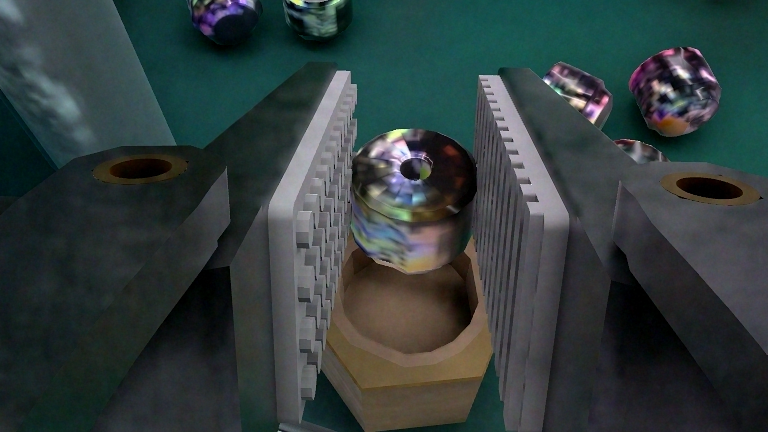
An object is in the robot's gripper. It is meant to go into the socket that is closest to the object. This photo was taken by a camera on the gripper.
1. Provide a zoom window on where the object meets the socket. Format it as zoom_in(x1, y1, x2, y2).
zoom_in(280, 130, 560, 410)
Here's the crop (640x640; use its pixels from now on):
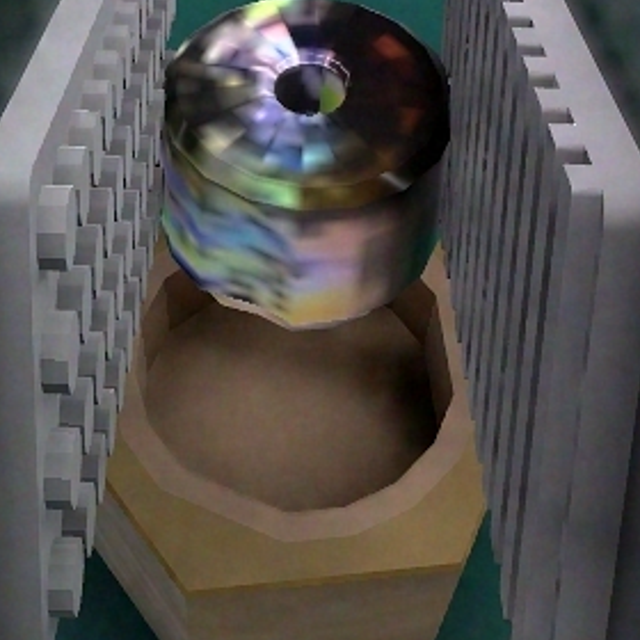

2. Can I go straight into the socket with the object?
Not yet. Tilt the object's top 11.4° to the near side, pivoting on its lower end. Then slide it straight in.
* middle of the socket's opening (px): [295, 358]
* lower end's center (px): [296, 255]
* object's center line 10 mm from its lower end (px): [304, 159]
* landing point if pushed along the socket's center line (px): [290, 350]
